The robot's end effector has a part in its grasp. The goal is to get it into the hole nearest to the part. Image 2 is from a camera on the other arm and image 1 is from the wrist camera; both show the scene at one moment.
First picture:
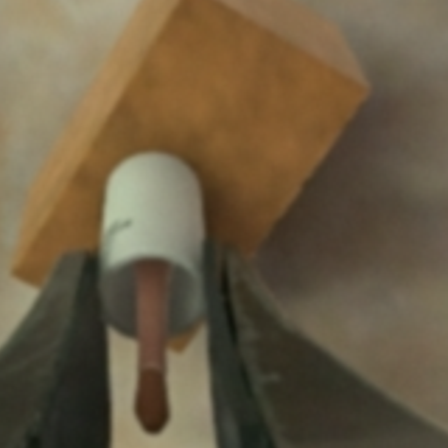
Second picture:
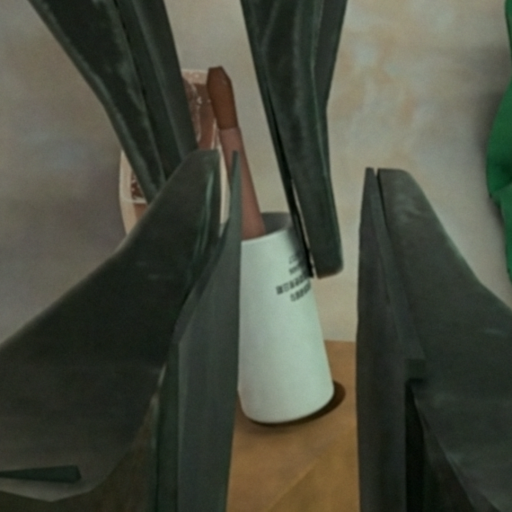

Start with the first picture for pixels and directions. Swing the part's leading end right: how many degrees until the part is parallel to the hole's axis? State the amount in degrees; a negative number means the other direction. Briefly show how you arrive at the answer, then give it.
Leading end at (153, 192)
50 mm back along its center line: (152, 384)
If it were straight, that would be at (156, 380)
The difference has a component of 4.4 px left
At about 8.2 px/mm, that's 4.4 / 8.2 = 0.5 mm
Its tail end leans asin(0.5 / 50) = 1° that way, so its leading end points right
Answer: -1
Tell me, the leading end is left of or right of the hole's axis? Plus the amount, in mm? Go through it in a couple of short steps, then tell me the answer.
Leading end at (153, 192), hole at (150, 210)
Gap along the axis ≈ 2.2 mm
Pushed straight in, it lands at (153, 186)
Its miss has a component of 2.7 px right
Scale that way ≈ 5.95 px/mm
Offset = 2.7 / 5.95 = 0.5 mm
Answer: 0.5 mm right
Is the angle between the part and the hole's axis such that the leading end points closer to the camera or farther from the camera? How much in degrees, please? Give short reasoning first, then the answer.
If it were straight, the part would be seen about 27° from end-on
It's seen about 28° from end-on
Its tail end leans 28 - 27 = 1° farther from the camera, so its leading end points closer to the camera
Answer: 1 deg closer
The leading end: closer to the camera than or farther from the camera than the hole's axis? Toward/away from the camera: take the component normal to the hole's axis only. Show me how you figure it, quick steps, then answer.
The first picture: leading end at (153, 192), hole at (150, 210)
The second picture: leading end at (288, 402), hole at (295, 402)
Let g be the gap along the axis, d the offset away from the first picture's camera, and s the offset to the right in the first picture
s ≈ 0.4 mm
In the first picture it looks -2.9 mm out along the axis: 0.47 g + 0.88 d = -2.9
In the second picture it looks 0.2 mm out along the axis: 0.91 g + 0.41 d + 0.06 s = 0.2
Solving: g = 2.2 mm, d = -4.5 mm
Answer: Closer
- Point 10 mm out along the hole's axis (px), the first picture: (151, 240)
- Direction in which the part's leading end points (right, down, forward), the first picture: [-0.06, -0.47, 0.88]
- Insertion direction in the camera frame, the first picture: [-0.07, -0.46, 0.88]
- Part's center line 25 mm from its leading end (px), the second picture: (258, 262)
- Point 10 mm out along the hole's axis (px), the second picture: (283, 348)
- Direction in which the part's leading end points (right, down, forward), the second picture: [0.20, 0.96, 0.19]
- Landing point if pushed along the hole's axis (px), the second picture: (291, 414)
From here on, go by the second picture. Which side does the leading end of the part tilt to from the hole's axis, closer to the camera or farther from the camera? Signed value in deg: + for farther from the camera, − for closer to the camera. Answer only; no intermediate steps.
0
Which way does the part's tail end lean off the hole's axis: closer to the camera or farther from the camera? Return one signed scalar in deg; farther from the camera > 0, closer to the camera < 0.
0
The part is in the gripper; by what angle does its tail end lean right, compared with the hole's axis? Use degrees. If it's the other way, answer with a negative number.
1
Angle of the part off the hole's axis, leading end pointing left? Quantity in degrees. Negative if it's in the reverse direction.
1
